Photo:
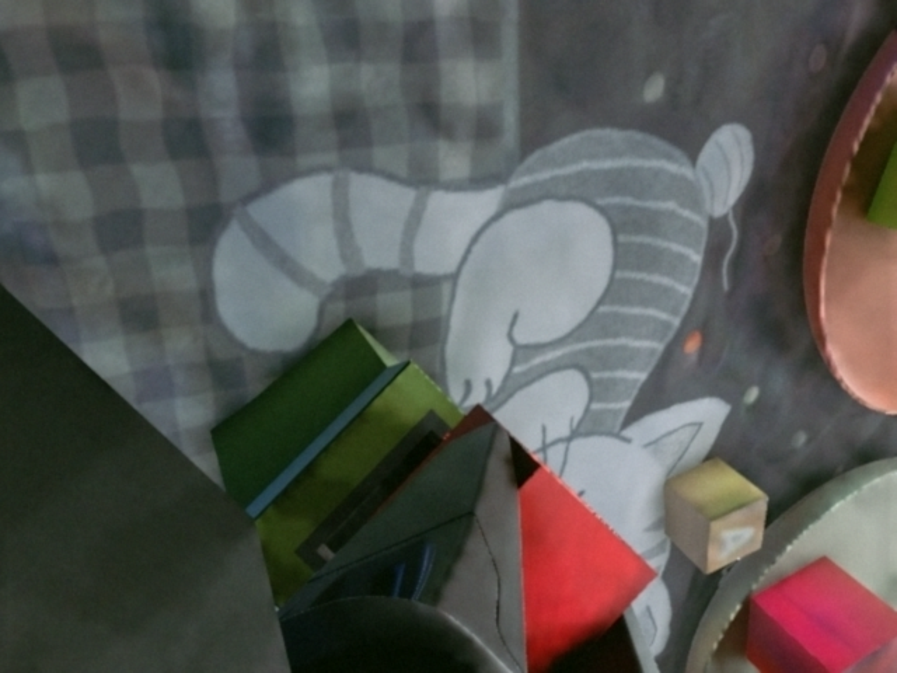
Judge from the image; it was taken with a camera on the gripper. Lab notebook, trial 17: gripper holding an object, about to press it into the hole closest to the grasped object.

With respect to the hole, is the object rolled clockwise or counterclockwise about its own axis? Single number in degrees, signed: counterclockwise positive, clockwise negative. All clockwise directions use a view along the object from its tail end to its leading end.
3.6

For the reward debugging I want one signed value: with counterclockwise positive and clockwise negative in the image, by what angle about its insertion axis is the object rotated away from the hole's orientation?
3.6°

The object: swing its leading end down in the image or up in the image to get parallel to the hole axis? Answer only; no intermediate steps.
Down

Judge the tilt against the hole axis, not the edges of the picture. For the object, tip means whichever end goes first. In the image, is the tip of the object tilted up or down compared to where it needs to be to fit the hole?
up

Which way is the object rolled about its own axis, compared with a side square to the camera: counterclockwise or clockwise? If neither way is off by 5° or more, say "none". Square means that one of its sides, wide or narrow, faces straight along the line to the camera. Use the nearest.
Counterclockwise

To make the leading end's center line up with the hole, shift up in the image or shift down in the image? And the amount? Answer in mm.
Down, 8.6 mm

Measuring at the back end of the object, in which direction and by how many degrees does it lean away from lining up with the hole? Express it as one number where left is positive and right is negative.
-4.5°

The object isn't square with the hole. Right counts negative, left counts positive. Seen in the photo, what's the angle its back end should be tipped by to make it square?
4.5°

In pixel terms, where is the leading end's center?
(475, 507)

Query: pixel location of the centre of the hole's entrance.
(432, 544)

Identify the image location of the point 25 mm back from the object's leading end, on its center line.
(525, 577)

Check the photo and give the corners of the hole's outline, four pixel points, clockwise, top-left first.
(431, 429), (541, 539), (433, 663), (315, 550)

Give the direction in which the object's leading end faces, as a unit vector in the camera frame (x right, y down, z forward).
[-0.28, -0.23, 0.93]

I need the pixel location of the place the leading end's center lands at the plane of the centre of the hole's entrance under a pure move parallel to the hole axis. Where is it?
(464, 500)

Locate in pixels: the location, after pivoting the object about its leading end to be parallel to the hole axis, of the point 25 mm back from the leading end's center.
(515, 530)

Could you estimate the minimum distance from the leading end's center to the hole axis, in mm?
10.8 mm
